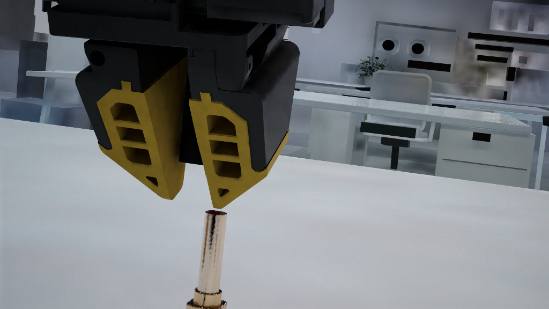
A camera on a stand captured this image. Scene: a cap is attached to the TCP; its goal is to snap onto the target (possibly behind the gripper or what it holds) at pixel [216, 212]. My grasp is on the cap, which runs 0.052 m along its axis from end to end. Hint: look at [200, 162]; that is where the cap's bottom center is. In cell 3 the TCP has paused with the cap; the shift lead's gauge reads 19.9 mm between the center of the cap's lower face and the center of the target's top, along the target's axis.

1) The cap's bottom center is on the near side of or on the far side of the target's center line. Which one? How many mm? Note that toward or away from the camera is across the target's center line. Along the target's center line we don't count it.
Far side, 2 mm
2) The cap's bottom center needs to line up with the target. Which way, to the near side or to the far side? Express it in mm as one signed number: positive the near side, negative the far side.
2
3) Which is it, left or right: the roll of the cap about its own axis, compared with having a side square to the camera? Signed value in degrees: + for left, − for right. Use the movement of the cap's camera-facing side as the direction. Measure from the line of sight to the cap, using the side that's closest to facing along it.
21
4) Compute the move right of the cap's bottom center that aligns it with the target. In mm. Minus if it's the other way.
9
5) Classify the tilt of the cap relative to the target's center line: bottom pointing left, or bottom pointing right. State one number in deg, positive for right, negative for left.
0
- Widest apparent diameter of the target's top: 22 px
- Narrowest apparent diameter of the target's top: 4 px
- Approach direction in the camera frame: [-0.11, 0.99, 0.12]
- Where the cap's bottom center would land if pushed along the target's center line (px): [195, 209]
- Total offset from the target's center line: 9 mm
